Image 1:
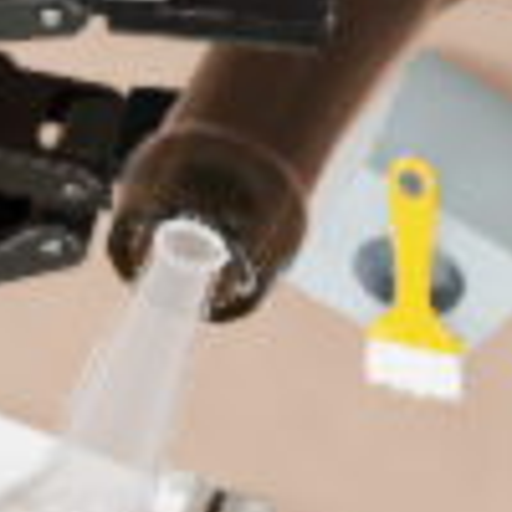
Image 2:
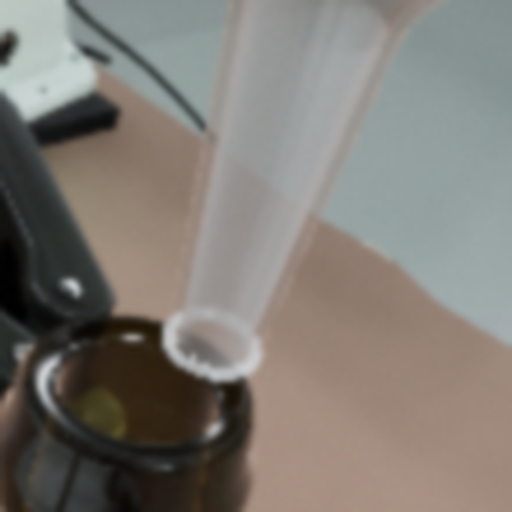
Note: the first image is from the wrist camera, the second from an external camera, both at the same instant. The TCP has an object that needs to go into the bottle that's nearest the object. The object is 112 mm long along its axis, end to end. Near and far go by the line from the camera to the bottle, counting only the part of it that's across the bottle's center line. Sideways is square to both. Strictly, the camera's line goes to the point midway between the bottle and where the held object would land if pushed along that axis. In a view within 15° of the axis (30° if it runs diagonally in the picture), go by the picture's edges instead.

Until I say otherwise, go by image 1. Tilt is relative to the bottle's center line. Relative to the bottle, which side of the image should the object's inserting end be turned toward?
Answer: Right
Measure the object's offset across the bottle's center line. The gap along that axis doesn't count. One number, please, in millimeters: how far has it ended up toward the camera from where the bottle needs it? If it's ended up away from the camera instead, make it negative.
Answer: +10.4 mm
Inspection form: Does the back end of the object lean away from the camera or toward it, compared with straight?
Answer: The back end leans 2° away from the camera.
